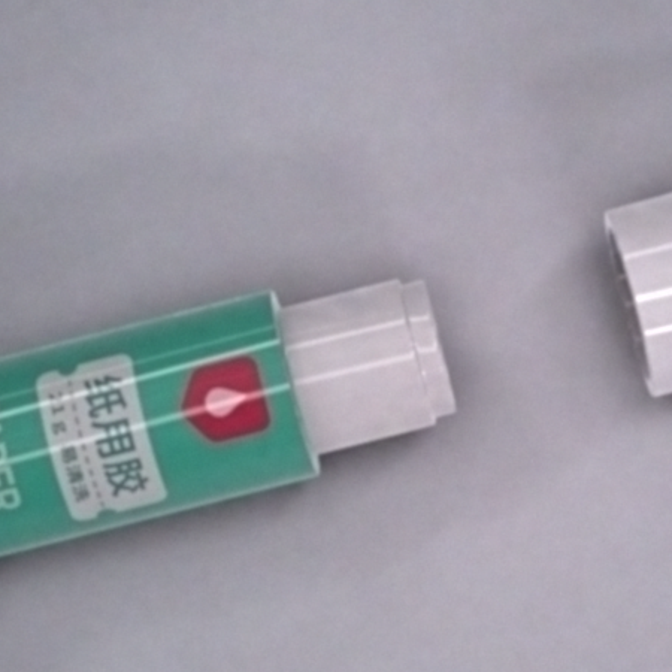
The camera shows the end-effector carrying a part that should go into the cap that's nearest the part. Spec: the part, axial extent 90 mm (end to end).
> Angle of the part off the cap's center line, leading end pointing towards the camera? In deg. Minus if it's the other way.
1

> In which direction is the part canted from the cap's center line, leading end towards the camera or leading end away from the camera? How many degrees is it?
towards, 1°

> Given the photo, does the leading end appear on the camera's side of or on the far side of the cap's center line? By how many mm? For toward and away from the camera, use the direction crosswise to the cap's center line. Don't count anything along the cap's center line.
Can't tell exactly from this view: probably between 8.0 mm to the camera's side and 5.0 mm to the far side. I'd look again from closer, or from another side.

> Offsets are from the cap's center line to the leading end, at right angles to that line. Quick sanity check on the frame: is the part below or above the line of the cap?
Above

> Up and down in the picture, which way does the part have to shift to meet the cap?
Down

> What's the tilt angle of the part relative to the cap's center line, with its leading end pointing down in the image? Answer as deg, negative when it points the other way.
0
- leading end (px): (439, 345)
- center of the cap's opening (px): (628, 304)
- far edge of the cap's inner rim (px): (624, 305)
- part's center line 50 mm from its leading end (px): (65, 440)
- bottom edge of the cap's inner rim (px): (649, 381)
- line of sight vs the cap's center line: 86°
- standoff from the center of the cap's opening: 25.3 mm
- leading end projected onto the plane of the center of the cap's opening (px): (628, 296)
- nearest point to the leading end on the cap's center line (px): (441, 352)
